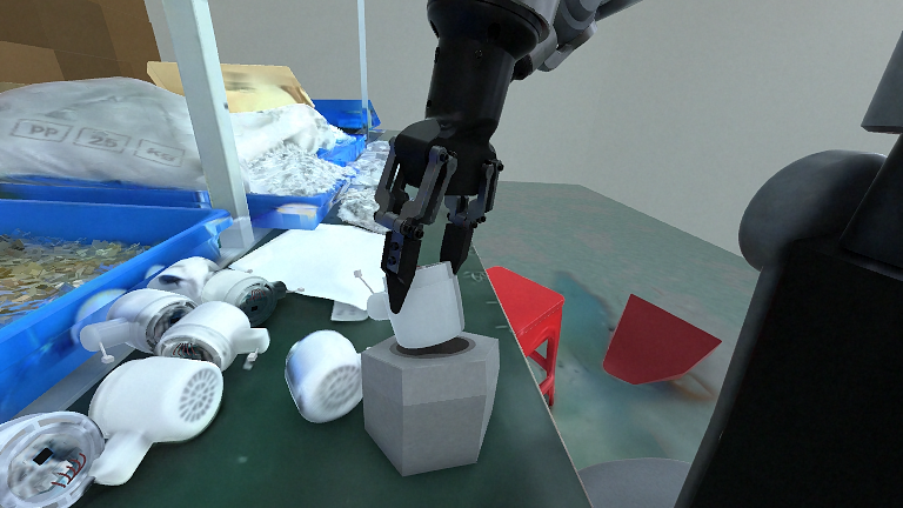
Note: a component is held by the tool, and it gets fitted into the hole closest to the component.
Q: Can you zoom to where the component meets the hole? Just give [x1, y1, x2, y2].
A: [370, 230, 510, 370]
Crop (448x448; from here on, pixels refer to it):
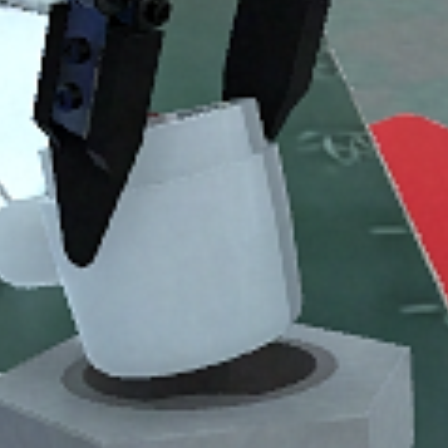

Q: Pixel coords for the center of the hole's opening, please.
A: (200,366)

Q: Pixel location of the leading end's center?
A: (199,340)

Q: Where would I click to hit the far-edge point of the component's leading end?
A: (197,315)

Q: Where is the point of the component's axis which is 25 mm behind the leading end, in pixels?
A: (176,243)

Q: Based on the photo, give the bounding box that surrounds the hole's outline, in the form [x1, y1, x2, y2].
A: [81, 337, 317, 403]

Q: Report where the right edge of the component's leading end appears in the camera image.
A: (299,315)

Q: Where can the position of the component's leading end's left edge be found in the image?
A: (97,366)

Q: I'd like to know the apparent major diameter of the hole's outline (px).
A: 236

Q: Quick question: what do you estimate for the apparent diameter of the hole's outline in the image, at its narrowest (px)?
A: 64

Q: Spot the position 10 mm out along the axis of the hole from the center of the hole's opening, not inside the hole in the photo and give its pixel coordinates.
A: (199,326)

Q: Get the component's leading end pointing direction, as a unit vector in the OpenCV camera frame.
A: [0.23, 0.97, 0.03]

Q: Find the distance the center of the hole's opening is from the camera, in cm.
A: 26.3 cm

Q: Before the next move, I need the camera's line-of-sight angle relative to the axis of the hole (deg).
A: 75

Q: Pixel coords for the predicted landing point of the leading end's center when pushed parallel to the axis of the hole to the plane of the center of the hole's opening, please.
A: (200,366)

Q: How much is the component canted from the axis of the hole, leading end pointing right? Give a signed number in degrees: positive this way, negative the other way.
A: 11

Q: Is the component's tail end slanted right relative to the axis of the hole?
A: No

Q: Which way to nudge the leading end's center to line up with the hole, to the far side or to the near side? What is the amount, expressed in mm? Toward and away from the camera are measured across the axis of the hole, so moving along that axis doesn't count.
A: Hard to tell from this view: somewhere between 6.0 mm to the near side and 9.0 mm to the far side. A closer look or another angle would help.

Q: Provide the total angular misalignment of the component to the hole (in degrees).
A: 11
